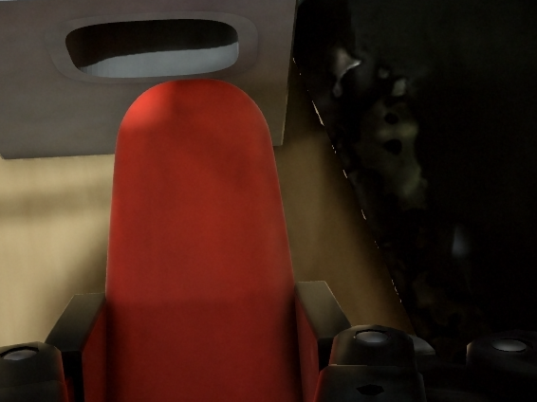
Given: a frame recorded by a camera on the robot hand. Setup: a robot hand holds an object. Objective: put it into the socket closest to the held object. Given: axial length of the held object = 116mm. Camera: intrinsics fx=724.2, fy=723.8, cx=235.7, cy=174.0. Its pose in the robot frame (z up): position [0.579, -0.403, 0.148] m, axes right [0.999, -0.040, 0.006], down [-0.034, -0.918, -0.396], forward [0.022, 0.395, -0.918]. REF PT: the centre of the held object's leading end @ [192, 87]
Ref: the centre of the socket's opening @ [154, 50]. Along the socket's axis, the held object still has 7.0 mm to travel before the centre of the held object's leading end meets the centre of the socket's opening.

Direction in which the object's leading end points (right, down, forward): [-0.06, -0.95, 0.31]

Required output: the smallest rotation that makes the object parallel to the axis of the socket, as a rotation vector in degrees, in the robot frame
[-5, 0, 0]

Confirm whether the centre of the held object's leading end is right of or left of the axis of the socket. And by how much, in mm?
8.4 mm right

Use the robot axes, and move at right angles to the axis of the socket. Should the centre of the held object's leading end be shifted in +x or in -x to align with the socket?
-x
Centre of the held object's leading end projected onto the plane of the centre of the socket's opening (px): [191, 61]

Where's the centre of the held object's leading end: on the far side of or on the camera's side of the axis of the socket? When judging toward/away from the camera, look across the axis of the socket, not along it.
Far side

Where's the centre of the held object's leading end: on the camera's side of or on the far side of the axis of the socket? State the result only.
Far side
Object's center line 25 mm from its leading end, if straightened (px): [195, 188]

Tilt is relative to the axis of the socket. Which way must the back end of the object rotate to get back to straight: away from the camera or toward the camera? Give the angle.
Toward the camera, 5.3°

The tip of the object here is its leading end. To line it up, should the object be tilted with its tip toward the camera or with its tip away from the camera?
Tilt it 5.3° with its tip away from the camera.
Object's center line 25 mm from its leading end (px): [196, 192]

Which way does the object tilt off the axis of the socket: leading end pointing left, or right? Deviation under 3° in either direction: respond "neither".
neither

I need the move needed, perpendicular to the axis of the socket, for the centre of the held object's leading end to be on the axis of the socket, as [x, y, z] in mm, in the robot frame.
[-8.1, -0.1, 5.5]
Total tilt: 5.4°
